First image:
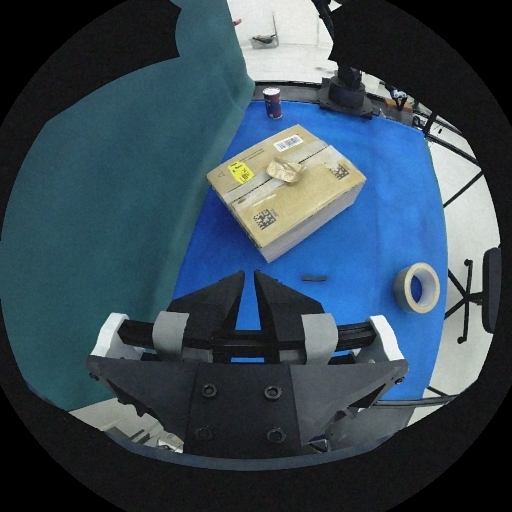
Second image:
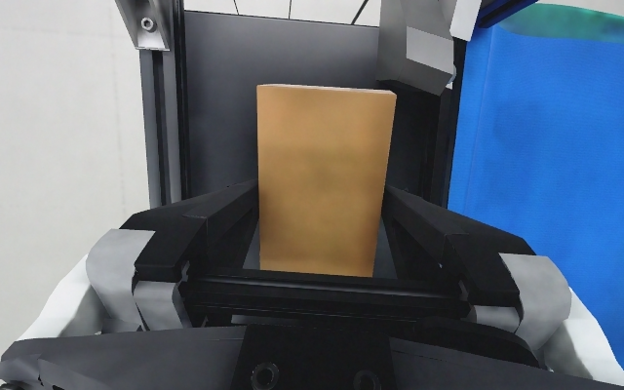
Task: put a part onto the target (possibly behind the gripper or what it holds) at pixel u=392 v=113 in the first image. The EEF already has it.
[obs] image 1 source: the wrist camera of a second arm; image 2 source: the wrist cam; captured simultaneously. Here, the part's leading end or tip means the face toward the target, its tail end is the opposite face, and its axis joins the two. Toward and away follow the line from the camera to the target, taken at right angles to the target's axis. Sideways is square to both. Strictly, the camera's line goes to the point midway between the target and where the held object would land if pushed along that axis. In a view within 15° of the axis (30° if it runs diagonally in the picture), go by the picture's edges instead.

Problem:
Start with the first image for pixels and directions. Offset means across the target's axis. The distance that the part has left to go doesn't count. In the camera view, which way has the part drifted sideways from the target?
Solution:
To the right
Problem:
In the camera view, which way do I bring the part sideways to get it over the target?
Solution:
To the left
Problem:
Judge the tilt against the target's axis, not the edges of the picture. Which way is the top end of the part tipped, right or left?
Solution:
It's tipped left.
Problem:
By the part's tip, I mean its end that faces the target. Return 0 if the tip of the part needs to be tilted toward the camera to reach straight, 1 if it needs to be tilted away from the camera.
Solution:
1
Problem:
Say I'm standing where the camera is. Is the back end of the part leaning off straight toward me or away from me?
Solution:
Away
